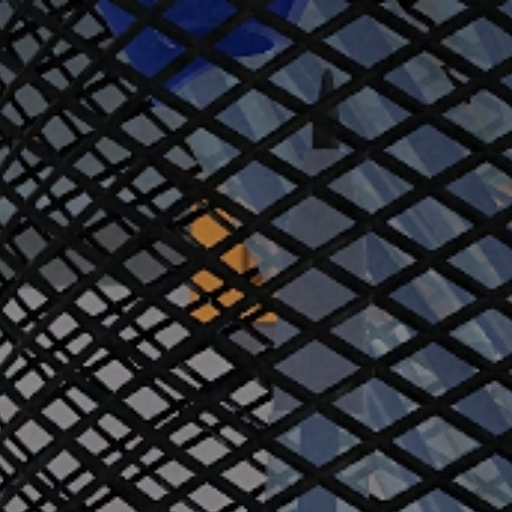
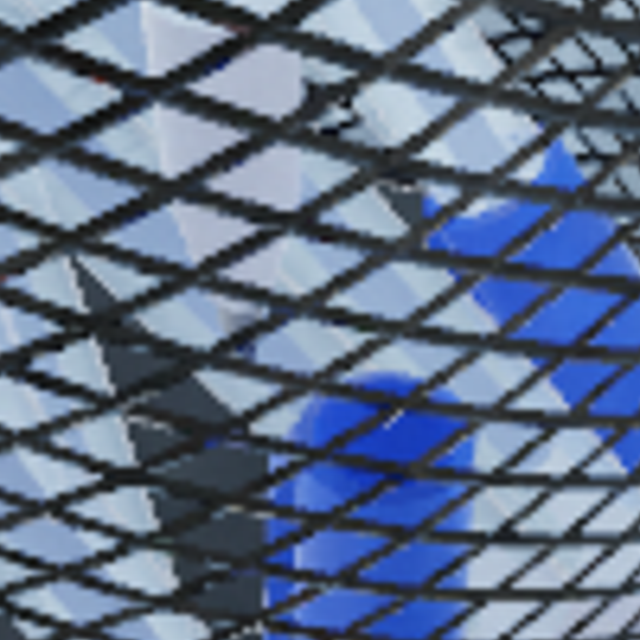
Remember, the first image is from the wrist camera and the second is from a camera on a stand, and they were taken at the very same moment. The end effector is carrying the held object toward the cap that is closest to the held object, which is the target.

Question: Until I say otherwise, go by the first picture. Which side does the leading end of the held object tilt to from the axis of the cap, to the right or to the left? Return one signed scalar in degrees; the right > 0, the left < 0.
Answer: -1
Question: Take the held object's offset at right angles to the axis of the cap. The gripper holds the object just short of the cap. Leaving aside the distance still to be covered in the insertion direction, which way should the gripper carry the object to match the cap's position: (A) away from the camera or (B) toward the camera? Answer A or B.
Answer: B
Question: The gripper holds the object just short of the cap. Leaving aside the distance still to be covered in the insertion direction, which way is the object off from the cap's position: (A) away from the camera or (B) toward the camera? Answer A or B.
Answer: A
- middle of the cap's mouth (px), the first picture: (221, 41)
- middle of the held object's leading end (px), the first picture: (327, 70)
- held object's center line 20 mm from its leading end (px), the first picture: (321, 348)
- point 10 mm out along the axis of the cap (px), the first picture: (216, 183)
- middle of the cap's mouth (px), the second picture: (386, 433)
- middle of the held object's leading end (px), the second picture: (244, 371)
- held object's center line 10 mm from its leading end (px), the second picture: (236, 230)
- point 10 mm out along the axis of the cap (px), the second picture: (390, 296)
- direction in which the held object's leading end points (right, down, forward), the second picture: [-0.13, 0.68, 0.72]
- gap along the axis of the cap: 1.2 mm
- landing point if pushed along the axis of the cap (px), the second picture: (245, 388)
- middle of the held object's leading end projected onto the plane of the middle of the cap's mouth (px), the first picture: (328, 53)
